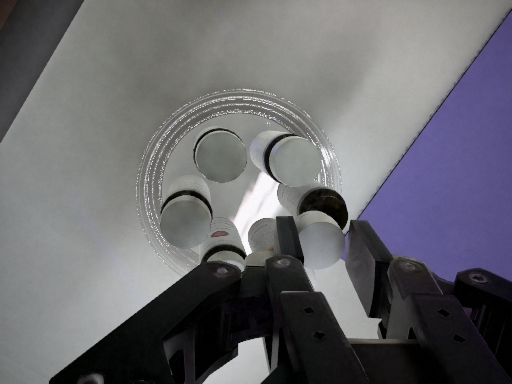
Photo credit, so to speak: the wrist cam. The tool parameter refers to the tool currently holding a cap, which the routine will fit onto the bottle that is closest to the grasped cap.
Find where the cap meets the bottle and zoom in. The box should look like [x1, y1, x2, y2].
[230, 160, 370, 300]
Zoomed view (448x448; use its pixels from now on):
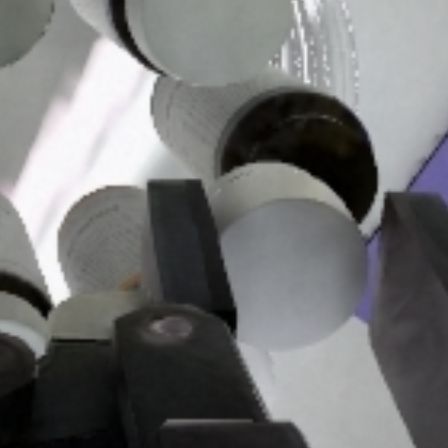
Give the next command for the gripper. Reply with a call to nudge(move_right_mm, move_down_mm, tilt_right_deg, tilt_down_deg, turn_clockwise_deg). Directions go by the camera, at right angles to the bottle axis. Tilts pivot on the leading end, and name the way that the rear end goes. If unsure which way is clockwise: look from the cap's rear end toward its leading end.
nudge(11.5, -3.7, 1, -8, 0)
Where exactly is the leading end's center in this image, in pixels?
[262, 233]
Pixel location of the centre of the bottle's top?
[317, 183]
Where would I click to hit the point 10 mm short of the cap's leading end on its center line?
[280, 264]
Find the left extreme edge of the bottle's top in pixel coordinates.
[254, 185]
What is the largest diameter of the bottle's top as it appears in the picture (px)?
128
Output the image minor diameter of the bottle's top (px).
118
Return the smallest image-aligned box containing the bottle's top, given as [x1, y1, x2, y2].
[255, 120, 378, 244]
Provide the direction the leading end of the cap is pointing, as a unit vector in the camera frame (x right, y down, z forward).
[-0.11, -0.30, 0.95]
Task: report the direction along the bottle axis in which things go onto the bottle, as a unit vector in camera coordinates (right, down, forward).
[-0.13, -0.17, 0.98]
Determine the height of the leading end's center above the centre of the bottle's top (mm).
13
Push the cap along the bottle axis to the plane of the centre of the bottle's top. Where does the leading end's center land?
[238, 210]
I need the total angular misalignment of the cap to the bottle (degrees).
8
